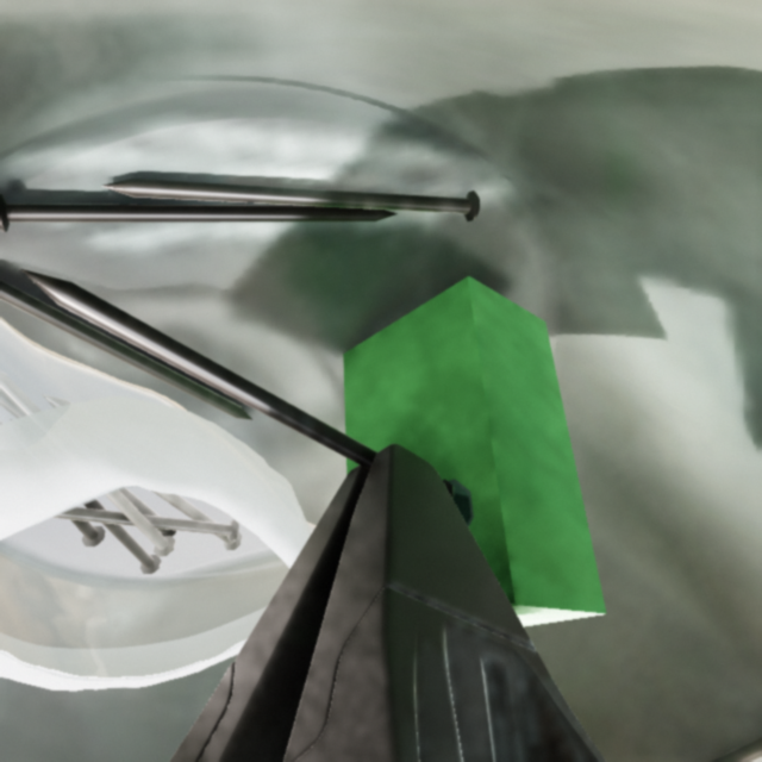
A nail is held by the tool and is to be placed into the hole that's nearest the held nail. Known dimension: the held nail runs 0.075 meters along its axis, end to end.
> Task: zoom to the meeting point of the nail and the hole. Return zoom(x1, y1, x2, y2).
zoom(270, 320, 560, 610)
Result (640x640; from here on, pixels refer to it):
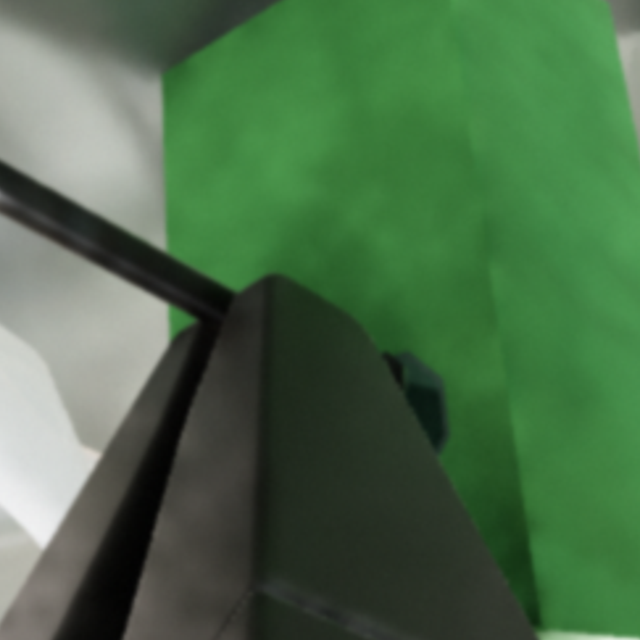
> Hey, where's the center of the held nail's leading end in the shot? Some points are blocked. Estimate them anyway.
(380, 394)
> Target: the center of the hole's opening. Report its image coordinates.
(394, 423)
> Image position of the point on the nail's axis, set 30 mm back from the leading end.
(97, 239)
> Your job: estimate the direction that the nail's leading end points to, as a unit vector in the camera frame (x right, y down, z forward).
[0.72, 0.46, 0.52]
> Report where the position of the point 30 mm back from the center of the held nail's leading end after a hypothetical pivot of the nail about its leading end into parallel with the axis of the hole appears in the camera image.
(86, 321)
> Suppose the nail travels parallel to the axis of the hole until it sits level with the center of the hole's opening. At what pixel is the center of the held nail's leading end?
(434, 407)
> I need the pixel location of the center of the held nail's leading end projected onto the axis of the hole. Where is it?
(340, 411)
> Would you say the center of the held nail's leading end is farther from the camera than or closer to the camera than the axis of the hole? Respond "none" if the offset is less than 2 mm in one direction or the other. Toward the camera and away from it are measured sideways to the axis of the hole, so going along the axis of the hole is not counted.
closer
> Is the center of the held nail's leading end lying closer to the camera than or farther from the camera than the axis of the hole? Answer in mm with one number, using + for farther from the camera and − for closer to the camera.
-4.1
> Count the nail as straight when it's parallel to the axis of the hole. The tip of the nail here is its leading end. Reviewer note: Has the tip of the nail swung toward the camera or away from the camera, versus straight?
The tip has swung 4° toward the camera.
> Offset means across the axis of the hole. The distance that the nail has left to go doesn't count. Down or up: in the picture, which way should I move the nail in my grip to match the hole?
down
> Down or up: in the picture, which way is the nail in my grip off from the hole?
up
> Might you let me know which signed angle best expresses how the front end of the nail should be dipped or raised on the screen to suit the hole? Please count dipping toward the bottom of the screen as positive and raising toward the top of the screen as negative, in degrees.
-11°
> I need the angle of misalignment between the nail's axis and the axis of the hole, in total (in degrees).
12 degrees
